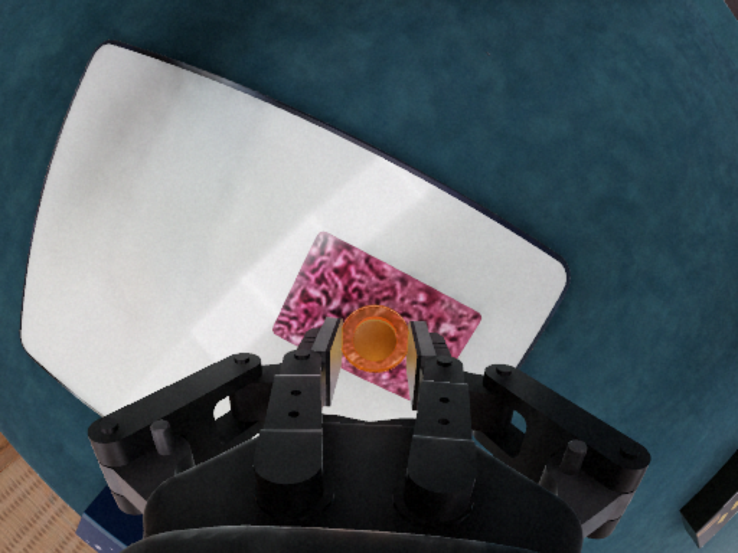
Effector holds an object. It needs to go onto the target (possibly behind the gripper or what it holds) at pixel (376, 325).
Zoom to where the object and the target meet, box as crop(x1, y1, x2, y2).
crop(220, 120, 610, 510)
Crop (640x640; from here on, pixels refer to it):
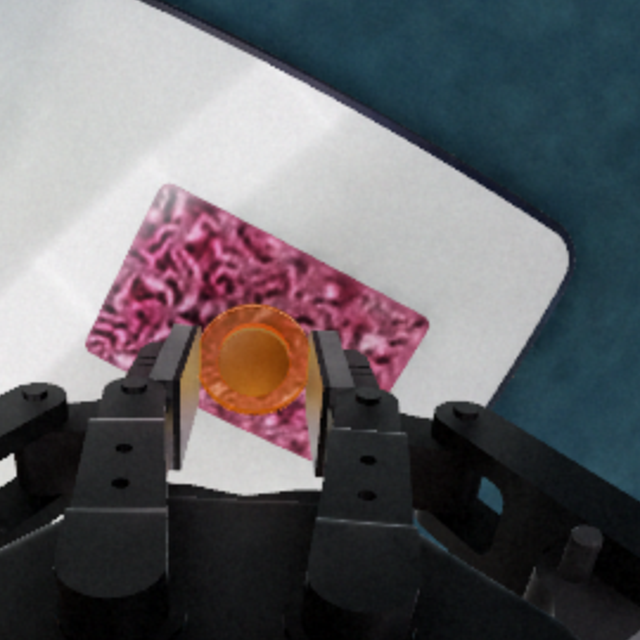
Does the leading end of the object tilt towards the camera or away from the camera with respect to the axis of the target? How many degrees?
1.5° away
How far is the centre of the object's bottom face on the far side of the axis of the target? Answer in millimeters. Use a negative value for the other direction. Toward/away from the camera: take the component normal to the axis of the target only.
-0.4
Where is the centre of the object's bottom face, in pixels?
(254, 357)
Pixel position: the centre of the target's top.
(256, 337)
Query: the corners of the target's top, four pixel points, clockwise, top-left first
(163, 178), (434, 321), (336, 472), (81, 348)
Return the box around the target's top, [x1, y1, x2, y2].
[81, 178, 434, 472]
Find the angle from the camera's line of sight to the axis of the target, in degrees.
18.9
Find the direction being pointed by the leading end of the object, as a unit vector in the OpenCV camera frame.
[0.03, -0.17, 0.98]
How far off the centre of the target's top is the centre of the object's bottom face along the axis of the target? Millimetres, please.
17.2 mm
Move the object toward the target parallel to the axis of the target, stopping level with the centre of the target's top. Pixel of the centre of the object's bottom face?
(254, 335)
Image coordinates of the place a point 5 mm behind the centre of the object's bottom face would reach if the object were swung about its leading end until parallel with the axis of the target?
(253, 363)
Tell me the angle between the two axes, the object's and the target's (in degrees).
1.5
